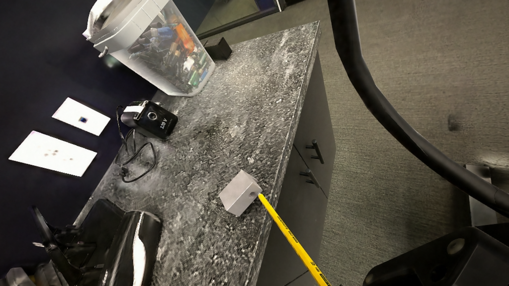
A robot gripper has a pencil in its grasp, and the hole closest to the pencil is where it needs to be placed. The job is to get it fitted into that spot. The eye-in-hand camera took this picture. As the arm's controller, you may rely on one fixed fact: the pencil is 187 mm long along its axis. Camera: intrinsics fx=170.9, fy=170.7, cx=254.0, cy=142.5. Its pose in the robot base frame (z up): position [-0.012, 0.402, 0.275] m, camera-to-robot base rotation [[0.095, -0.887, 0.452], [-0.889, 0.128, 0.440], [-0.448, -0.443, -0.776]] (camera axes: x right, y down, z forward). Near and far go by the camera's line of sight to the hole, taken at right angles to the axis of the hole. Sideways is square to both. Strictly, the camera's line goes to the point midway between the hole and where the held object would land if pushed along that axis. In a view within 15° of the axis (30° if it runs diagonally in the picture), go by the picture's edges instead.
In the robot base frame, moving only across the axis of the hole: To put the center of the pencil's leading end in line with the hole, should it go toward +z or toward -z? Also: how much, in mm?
Hard to tell from this view: probably between 2.0 mm -z and 8.0 mm +z. A closer look or another angle would help.
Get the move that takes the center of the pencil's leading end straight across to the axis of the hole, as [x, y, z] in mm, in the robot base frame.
[-5.8, 6.1, 2.7]
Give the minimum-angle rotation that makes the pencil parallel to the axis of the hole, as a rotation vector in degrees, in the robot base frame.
[10, -9, -1]
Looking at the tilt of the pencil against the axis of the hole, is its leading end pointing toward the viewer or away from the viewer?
away
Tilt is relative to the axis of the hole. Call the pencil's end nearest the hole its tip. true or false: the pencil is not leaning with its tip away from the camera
false
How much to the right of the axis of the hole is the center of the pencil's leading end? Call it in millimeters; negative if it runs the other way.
8.8
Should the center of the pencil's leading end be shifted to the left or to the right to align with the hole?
left
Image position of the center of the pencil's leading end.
(257, 192)
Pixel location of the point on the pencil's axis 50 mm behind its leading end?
(272, 213)
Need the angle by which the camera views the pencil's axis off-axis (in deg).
37 degrees
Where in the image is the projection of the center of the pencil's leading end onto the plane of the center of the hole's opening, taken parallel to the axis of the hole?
(257, 191)
